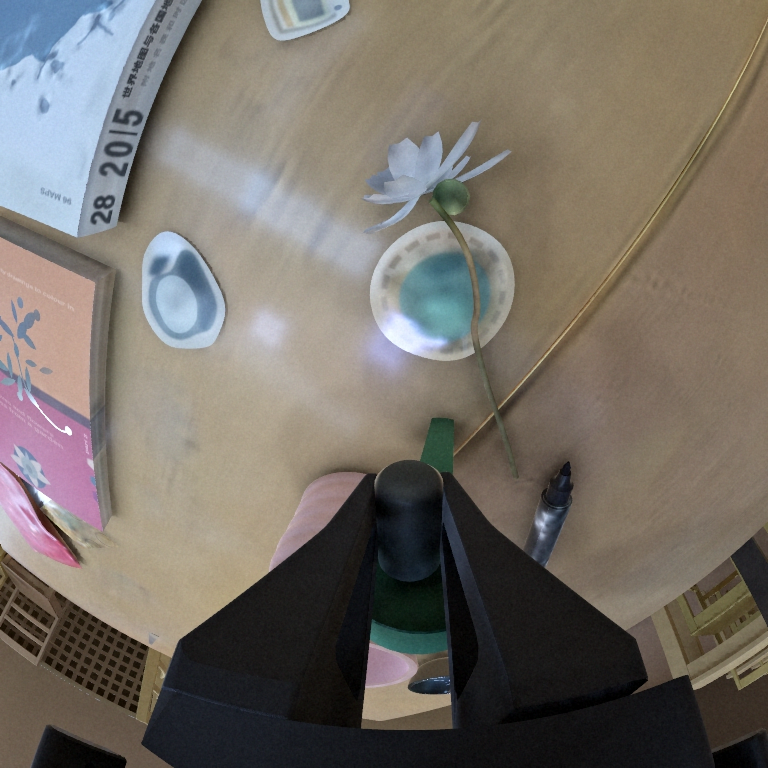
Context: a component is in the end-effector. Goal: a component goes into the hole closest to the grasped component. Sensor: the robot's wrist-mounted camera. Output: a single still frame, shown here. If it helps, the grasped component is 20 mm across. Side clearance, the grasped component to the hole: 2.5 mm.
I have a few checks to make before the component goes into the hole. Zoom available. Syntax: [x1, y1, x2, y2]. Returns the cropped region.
[280, 410, 520, 650]
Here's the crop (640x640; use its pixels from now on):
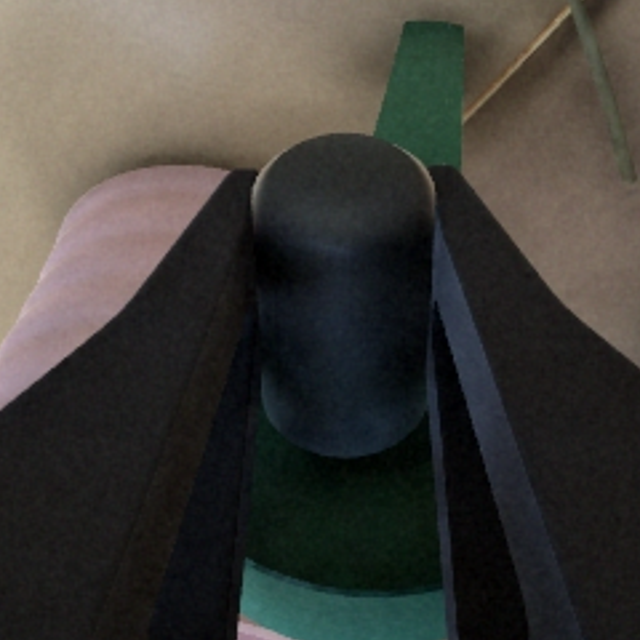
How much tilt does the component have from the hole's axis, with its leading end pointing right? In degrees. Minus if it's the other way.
1
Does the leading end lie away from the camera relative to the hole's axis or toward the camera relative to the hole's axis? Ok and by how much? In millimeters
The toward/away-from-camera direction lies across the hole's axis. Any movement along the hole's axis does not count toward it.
toward, 3.5 mm
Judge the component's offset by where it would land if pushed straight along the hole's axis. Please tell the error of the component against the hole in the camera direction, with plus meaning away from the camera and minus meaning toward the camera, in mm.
-3.5 mm
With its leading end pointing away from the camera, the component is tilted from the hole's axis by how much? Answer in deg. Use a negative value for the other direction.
-1
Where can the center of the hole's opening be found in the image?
[375, 389]
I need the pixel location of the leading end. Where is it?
[345, 391]
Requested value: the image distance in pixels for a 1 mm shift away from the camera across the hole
6.3
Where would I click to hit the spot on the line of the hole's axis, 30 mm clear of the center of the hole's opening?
[384, 227]
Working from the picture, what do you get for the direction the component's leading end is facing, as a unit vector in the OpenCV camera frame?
[0.05, 0.88, 0.46]
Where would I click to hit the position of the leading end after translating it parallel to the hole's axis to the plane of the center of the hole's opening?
[345, 411]
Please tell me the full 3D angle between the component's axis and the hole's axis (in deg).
2°
